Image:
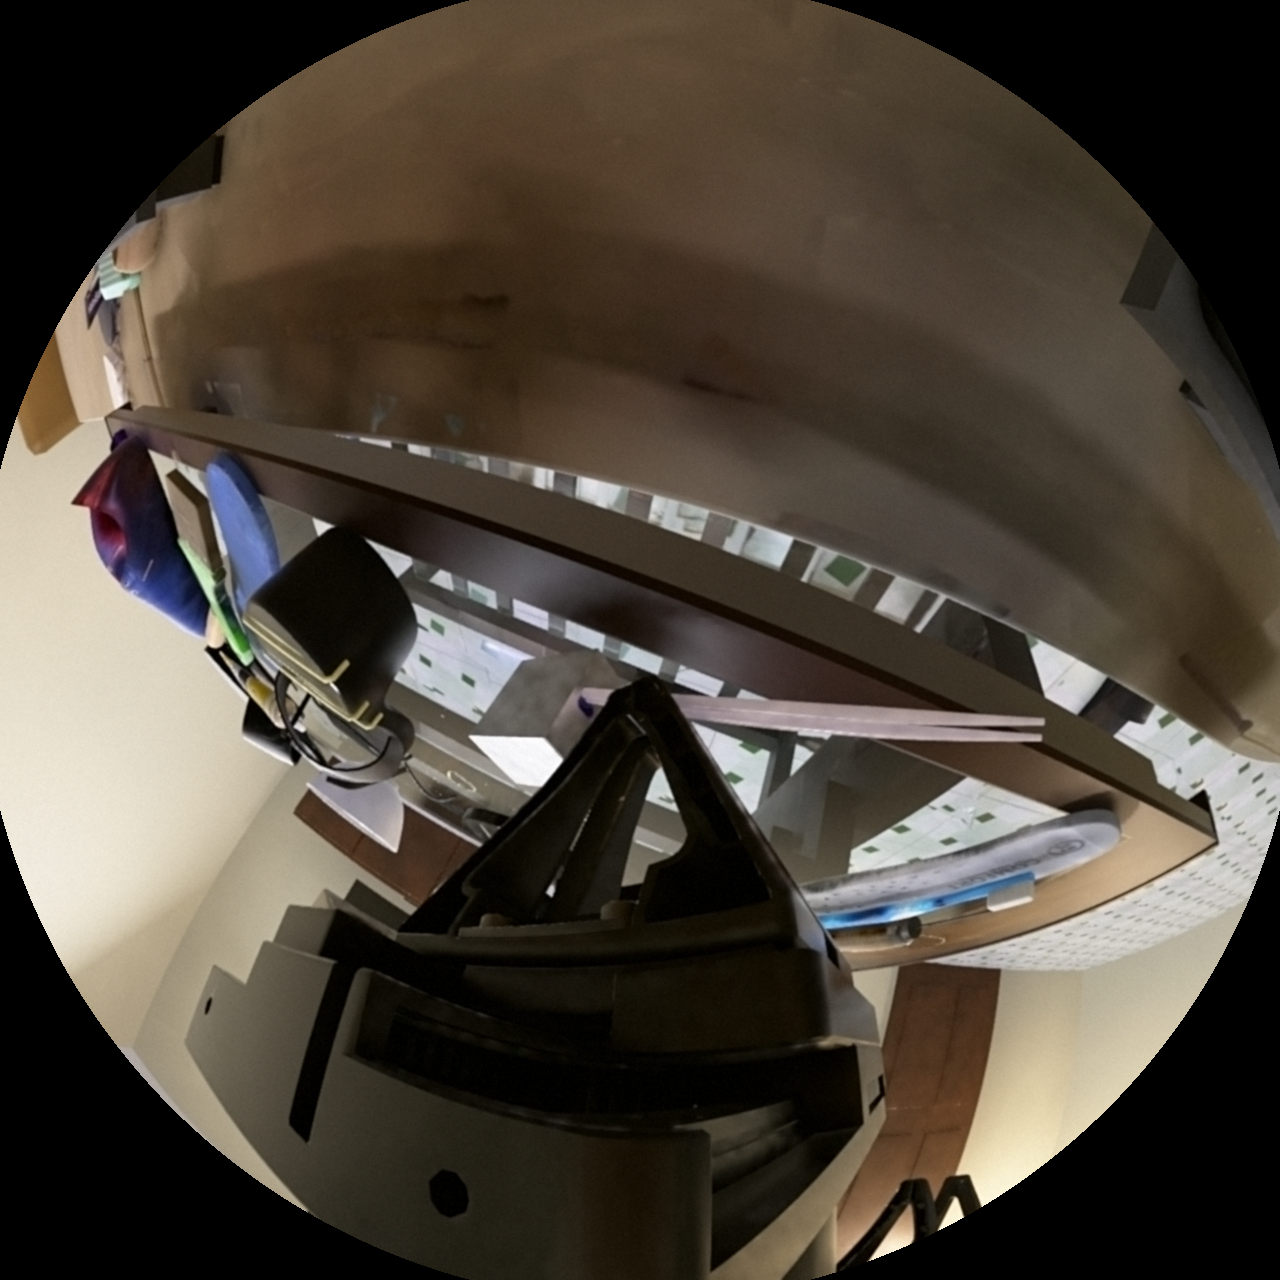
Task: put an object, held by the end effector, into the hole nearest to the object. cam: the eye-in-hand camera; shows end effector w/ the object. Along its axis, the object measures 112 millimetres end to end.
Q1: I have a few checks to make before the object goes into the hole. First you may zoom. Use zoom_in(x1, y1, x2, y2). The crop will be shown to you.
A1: zoom_in(530, 640, 630, 740)
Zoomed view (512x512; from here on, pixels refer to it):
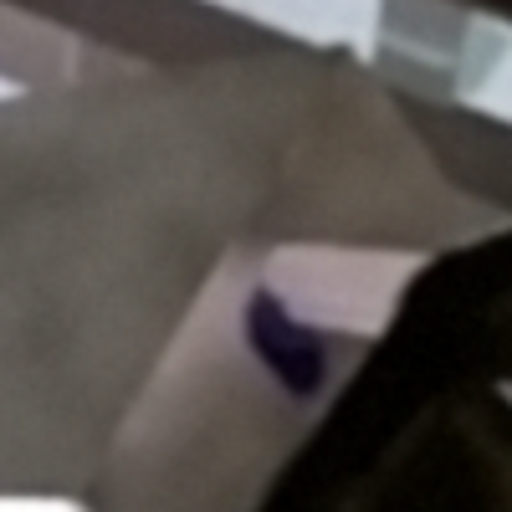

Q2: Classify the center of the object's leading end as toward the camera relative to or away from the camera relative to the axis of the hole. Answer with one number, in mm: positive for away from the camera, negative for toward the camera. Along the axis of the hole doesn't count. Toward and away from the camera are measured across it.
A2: 0.0

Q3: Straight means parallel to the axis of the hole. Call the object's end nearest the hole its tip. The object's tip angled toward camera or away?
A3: away

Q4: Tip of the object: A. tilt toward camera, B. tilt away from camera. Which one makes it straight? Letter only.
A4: A

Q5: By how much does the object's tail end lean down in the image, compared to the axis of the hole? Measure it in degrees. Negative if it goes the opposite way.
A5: 7.1
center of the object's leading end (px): (294, 283)
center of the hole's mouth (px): (287, 344)
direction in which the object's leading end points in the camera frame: [-0.70, 0.02, 0.71]

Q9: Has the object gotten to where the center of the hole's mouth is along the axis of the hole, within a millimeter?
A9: yes
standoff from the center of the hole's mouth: 0.8 mm
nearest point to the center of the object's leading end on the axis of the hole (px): (298, 343)
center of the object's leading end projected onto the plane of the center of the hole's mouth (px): (283, 284)
